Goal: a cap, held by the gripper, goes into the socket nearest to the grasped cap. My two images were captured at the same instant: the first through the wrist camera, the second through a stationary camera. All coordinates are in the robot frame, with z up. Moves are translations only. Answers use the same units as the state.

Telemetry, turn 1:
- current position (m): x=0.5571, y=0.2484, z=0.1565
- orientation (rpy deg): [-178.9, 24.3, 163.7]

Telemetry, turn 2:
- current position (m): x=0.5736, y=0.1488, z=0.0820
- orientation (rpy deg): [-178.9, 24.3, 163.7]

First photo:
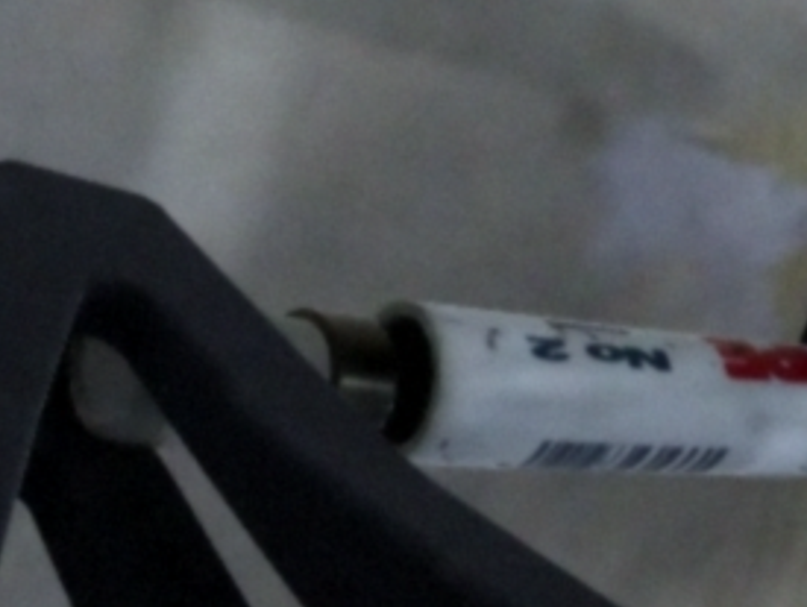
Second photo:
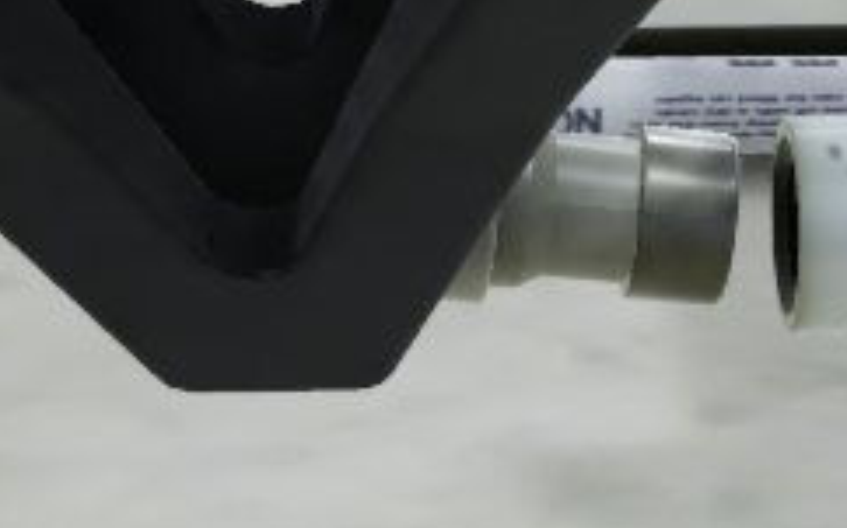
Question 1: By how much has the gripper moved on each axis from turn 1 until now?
x=0.0165, y=-0.0996, z=-0.0745
